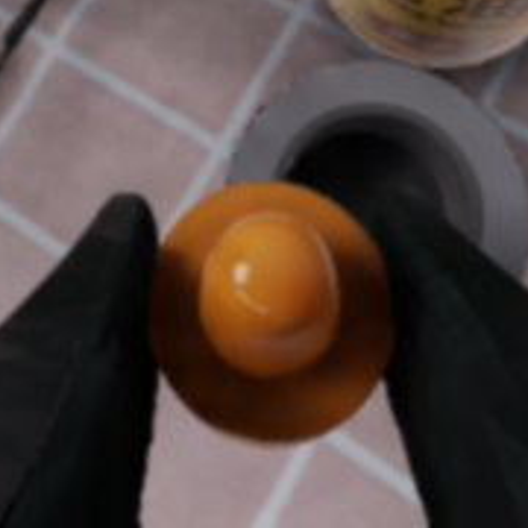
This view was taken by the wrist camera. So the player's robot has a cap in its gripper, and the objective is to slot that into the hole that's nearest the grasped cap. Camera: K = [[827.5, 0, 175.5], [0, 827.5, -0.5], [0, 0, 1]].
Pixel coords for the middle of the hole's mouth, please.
x=375, y=206
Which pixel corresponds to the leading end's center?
x=267, y=319
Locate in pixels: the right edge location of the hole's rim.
x=472, y=206
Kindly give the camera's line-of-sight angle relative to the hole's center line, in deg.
8 deg
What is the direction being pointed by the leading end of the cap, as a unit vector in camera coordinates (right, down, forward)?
[0.09, 0.44, 0.89]
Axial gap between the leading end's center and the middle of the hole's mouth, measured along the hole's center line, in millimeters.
Can't tell exactly when looking along the axis: roughly 19 to 35 mm. A look from the side would help.
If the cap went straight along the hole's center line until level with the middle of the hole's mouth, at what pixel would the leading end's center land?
x=267, y=307
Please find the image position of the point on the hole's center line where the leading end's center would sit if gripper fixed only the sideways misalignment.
x=397, y=197
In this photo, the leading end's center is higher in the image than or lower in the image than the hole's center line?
Lower
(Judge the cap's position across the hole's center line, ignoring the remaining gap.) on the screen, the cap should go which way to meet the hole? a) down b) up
b
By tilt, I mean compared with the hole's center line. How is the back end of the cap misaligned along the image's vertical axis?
Tilted up
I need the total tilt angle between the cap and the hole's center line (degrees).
9 deg
